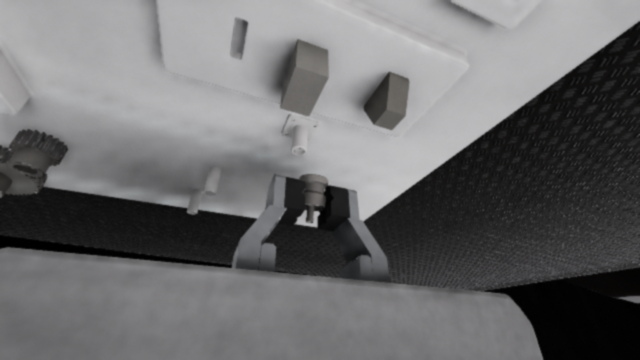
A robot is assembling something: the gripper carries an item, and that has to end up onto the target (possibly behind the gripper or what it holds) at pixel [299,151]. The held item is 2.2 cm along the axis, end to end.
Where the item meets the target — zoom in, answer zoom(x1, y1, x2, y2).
zoom(240, 110, 380, 250)
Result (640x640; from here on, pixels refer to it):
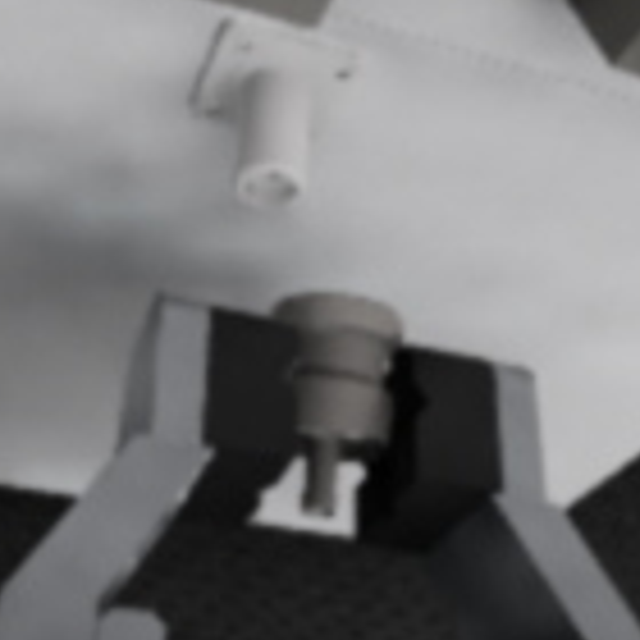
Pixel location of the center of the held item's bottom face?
(337, 315)
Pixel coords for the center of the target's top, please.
(270, 188)
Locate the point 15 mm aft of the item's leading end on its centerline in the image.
(324, 448)
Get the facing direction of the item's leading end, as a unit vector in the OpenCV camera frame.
[0.09, -0.94, 0.33]
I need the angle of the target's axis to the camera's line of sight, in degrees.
53.2
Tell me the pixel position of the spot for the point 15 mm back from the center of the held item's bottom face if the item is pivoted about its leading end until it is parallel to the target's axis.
(335, 439)
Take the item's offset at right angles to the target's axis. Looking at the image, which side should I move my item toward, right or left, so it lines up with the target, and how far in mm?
Left, 8.2 mm
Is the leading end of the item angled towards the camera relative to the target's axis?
Yes
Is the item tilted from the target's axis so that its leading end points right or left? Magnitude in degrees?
4.2° right
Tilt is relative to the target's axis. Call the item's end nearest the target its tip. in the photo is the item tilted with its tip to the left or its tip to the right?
right
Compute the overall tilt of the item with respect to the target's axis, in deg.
12.7
